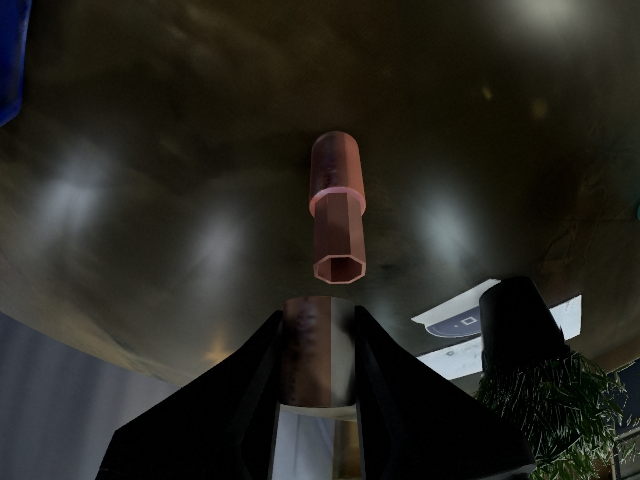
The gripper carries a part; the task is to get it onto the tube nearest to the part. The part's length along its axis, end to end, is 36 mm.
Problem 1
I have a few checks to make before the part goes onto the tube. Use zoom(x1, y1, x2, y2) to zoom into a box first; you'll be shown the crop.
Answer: zoom(200, 180, 470, 450)
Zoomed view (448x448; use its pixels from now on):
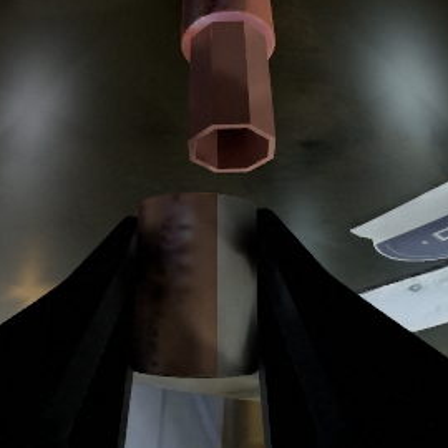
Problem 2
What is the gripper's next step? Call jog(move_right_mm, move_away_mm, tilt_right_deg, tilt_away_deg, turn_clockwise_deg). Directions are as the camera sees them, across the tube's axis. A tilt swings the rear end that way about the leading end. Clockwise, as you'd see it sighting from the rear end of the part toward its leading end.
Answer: jog(7.7, -2.9, 1, -14, 0)
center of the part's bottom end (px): x=197, y=206
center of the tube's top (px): x=232, y=149
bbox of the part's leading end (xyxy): [137, 191, 257, 218]
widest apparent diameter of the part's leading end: 120 px
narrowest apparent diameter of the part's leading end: 27 px
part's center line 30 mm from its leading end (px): x=195, y=345
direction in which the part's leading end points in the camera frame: [0.01, -0.91, 0.41]
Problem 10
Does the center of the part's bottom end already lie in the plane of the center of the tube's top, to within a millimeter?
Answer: no
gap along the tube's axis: 12.8 mm
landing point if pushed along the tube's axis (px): x=198, y=157
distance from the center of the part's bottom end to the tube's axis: 8.3 mm
